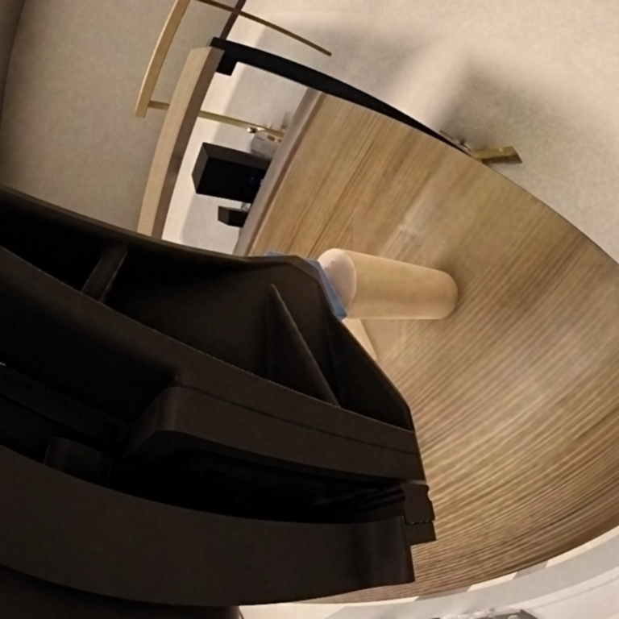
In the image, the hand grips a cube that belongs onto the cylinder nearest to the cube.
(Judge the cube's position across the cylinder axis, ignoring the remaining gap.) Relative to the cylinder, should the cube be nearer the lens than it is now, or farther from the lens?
Nearer
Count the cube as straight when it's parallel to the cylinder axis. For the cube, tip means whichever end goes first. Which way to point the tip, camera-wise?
Toward the camera.
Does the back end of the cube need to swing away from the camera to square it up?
Yes
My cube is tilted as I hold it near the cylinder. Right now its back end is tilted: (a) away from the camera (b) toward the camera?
b
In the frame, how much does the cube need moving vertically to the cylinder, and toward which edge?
11 mm, toward the top edge
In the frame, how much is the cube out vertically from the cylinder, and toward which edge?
11 mm, toward the bottom edge
